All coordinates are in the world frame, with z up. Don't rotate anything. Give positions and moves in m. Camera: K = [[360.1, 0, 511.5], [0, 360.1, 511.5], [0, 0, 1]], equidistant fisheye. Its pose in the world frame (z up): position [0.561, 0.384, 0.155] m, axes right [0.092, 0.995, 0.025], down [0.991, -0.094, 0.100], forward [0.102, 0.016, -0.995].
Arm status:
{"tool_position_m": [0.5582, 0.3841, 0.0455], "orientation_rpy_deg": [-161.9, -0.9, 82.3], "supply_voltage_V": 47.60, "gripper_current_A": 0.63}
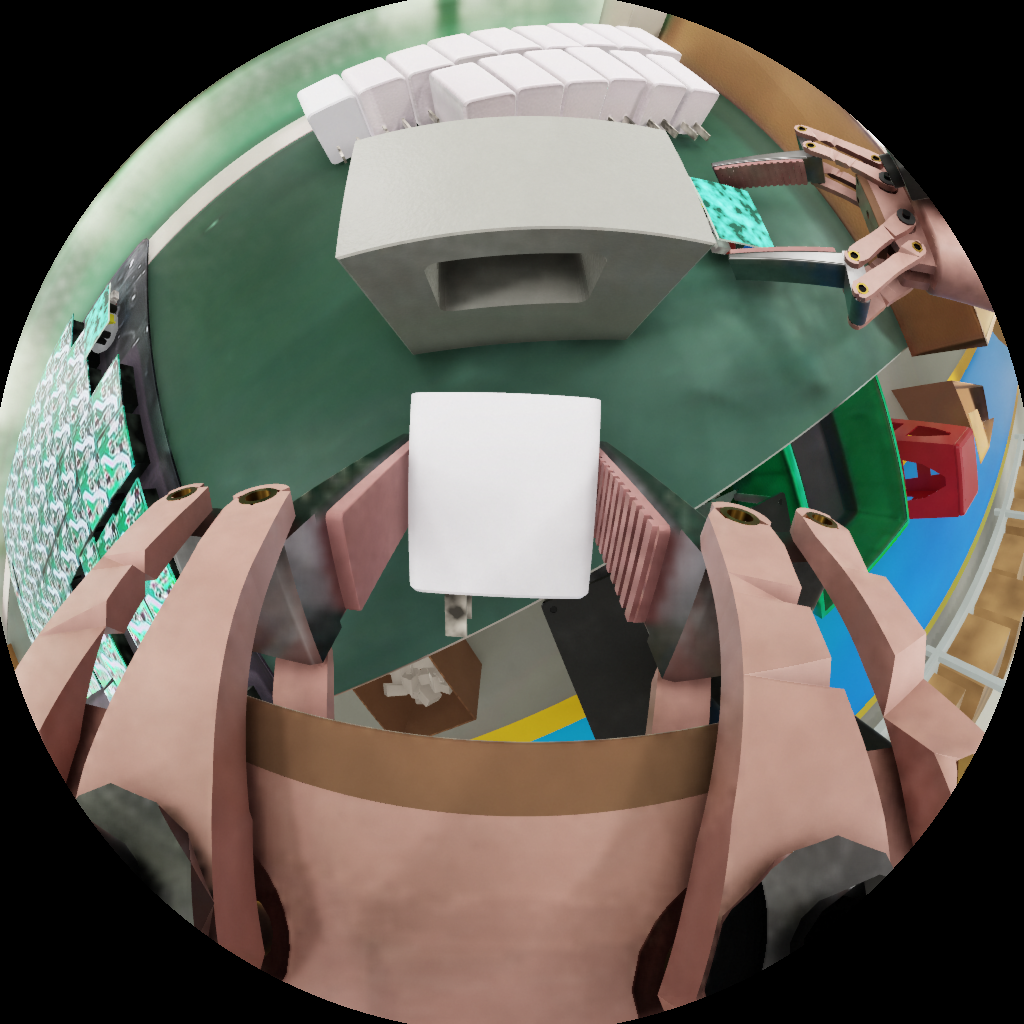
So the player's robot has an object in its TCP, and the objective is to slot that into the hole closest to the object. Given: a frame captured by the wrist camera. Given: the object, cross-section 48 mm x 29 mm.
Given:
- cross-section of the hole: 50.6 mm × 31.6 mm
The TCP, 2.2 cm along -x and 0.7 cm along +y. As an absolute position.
[0.5362, 0.3911, 0.0455]
